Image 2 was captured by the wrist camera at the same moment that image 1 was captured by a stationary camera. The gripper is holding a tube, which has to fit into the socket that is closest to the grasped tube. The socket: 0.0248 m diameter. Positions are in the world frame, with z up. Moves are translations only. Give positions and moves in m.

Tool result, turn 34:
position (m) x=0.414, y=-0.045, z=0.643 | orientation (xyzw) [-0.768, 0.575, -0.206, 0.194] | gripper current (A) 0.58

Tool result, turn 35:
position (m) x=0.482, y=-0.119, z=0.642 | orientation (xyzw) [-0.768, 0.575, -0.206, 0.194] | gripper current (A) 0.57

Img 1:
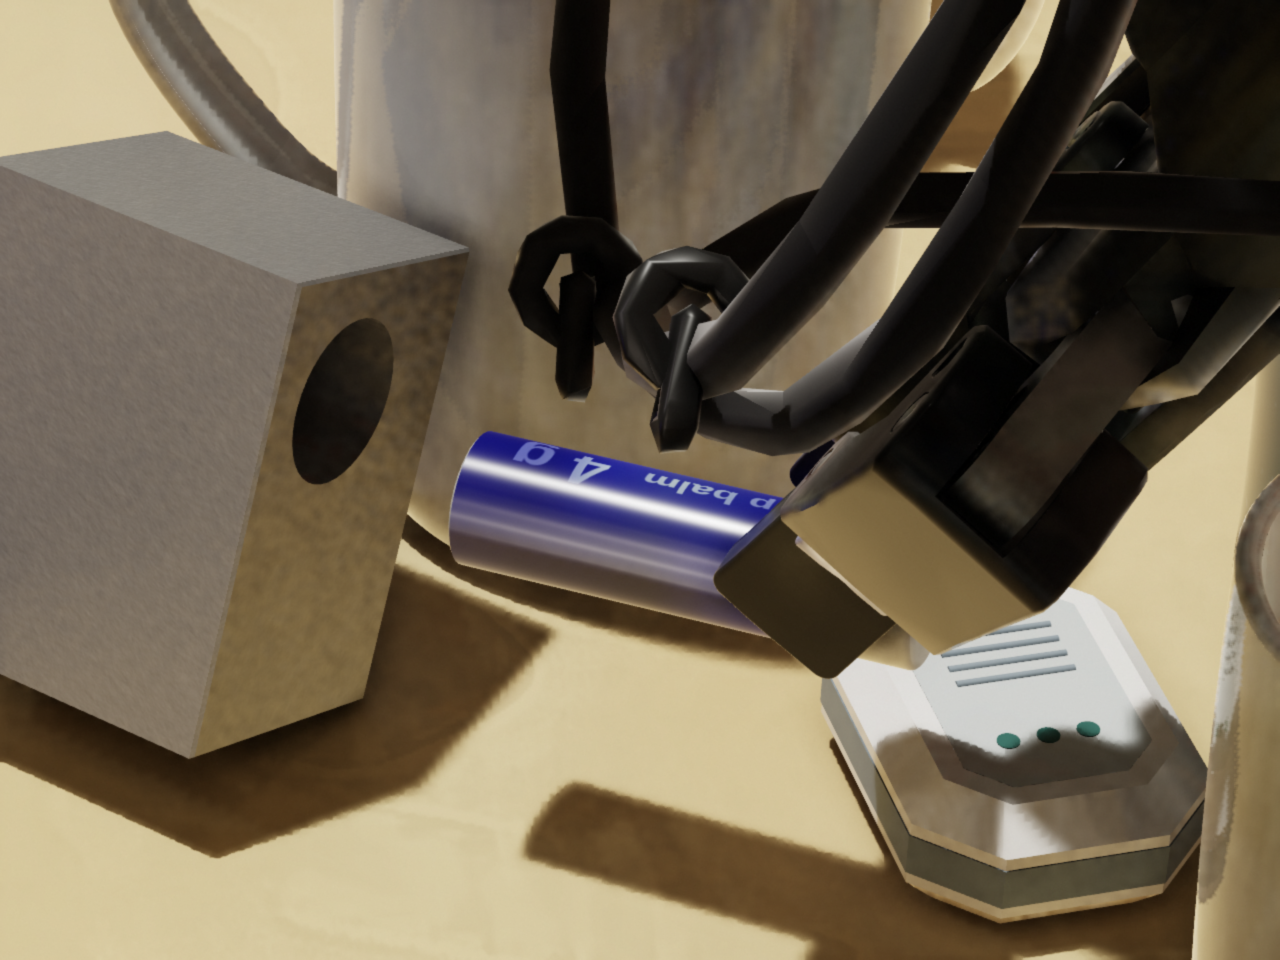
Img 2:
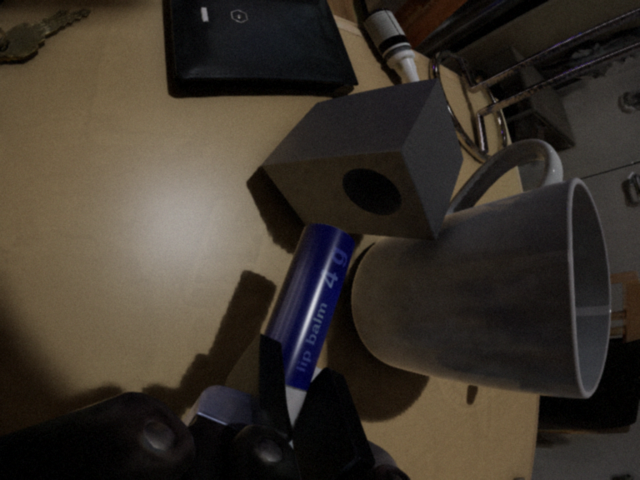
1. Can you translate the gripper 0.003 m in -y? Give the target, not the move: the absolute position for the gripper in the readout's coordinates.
x=0.482, y=-0.122, z=0.642

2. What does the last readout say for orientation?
[-0.768, 0.575, -0.206, 0.194]
